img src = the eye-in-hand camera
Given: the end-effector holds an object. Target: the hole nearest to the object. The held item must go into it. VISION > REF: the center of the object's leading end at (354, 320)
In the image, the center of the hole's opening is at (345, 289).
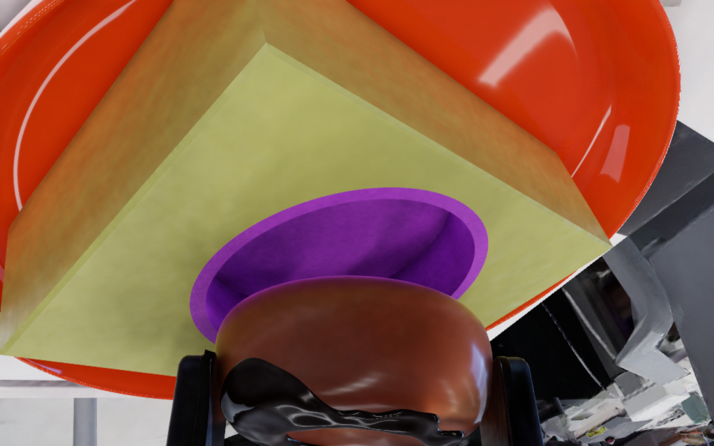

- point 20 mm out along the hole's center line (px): (366, 366)
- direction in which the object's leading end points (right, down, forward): [0.02, -0.87, 0.50]
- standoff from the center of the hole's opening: 0.0071 m

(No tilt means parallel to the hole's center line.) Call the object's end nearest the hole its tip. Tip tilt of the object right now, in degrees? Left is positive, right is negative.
-16°

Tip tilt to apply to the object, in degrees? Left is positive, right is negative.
+16°
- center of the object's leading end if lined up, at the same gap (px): (352, 315)

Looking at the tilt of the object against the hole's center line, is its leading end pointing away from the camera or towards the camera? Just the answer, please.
towards

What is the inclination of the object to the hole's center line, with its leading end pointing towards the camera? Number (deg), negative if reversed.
5
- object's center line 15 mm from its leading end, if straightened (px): (371, 380)

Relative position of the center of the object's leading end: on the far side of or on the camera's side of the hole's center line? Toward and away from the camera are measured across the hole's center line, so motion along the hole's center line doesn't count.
far side
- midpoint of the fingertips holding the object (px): (354, 355)
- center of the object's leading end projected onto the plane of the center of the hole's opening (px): (347, 294)
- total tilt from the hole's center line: 17°
